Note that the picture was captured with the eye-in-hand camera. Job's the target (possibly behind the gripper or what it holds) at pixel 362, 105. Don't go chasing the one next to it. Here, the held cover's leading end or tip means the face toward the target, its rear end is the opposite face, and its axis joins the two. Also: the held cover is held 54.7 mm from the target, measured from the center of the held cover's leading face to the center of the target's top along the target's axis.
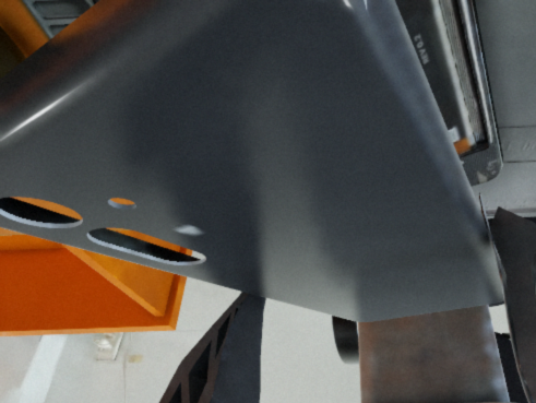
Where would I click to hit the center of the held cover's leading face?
(353, 254)

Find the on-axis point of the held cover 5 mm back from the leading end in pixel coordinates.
(354, 270)

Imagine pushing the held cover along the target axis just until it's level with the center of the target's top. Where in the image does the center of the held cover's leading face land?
(348, 128)

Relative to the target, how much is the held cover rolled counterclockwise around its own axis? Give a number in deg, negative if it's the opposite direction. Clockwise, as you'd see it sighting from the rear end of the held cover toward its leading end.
1

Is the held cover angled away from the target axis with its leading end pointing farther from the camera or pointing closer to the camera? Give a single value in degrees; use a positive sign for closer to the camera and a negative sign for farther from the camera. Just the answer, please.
12

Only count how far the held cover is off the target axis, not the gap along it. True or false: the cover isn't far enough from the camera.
False

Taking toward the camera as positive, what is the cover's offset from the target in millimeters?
-9.6 mm

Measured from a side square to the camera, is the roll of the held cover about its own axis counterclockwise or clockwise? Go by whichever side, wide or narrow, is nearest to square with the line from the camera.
counterclockwise

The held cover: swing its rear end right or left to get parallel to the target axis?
left
